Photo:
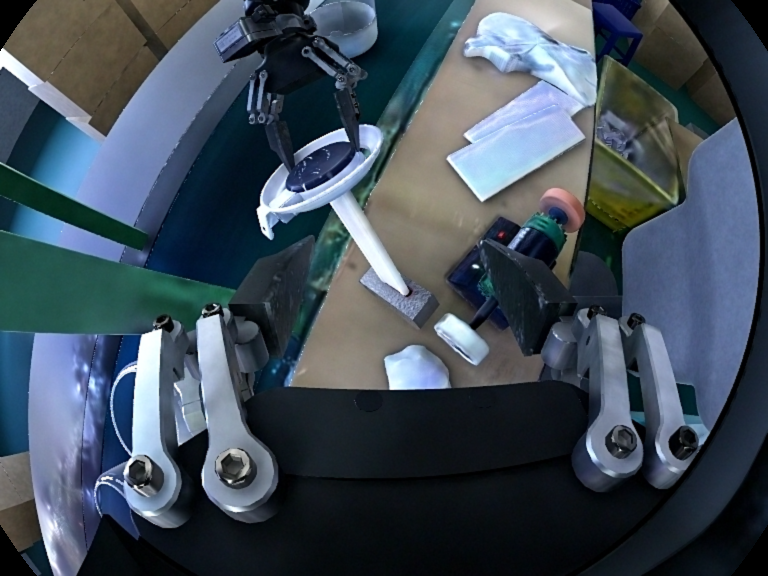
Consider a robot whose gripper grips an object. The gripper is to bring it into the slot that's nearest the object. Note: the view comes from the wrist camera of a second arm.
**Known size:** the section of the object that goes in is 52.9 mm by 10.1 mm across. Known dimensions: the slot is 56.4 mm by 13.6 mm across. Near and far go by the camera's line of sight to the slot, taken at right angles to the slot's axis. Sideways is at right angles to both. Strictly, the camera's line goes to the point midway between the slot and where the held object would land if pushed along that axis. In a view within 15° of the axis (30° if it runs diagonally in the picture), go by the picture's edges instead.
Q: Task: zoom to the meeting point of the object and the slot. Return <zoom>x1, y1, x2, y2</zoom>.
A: <zoom>320, 190, 460, 330</zoom>
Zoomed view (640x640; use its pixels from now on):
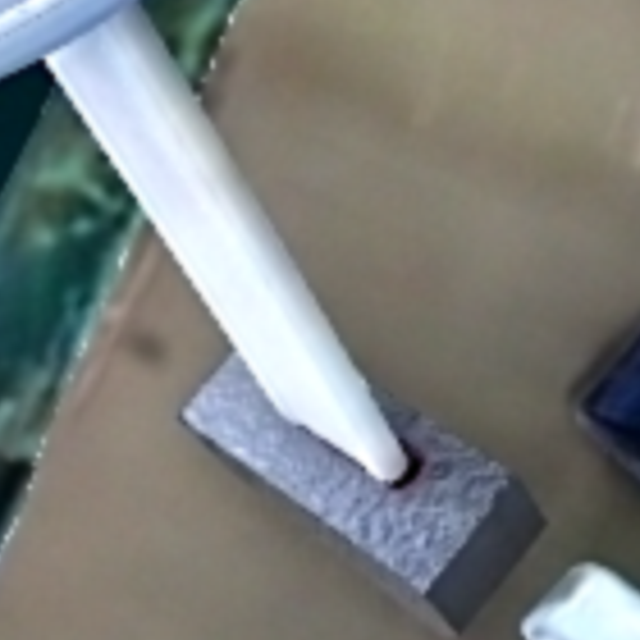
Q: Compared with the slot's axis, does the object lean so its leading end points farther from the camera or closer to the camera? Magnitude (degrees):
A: 5° closer
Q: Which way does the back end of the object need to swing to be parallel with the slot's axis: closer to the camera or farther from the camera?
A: closer
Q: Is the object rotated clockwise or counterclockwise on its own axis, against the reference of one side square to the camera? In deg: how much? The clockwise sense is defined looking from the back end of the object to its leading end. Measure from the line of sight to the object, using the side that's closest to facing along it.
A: 19° counterclockwise
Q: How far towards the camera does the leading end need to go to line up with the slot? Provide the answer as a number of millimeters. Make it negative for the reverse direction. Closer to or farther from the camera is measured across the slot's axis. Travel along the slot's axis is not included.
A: -2
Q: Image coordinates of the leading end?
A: (341, 435)
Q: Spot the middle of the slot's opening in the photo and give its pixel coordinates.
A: (349, 431)
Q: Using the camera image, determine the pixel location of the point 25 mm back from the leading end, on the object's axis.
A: (309, 384)
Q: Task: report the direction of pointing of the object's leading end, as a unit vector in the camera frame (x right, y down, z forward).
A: [0.38, 0.57, 0.73]
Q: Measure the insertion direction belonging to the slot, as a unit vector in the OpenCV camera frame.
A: [0.40, 0.46, 0.79]
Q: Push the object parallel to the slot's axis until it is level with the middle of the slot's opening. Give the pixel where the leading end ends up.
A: (346, 440)
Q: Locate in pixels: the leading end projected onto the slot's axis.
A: (345, 426)
